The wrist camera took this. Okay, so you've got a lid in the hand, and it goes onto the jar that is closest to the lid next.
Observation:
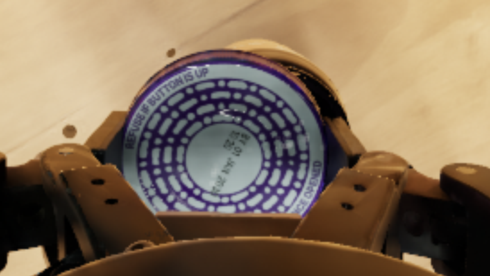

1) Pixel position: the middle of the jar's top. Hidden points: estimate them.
(270, 154)
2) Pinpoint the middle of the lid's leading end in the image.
(224, 148)
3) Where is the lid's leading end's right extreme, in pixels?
(325, 146)
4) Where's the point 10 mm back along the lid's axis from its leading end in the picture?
(224, 161)
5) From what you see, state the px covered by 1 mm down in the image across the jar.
2.8
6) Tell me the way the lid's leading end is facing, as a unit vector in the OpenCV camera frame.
[-0.04, -0.21, 0.98]
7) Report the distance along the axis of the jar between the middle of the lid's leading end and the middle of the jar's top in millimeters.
11.3 mm
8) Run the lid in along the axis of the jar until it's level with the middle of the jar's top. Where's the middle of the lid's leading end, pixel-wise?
(224, 139)
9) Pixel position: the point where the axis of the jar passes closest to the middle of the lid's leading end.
(273, 164)
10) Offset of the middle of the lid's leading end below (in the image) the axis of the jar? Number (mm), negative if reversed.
-5.6
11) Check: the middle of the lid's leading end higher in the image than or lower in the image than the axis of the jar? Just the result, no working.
higher
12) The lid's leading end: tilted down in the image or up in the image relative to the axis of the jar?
up
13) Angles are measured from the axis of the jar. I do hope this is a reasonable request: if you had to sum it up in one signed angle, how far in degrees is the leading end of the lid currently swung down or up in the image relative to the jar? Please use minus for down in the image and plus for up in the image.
+10°
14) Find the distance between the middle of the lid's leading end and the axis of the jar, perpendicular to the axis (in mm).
17.2
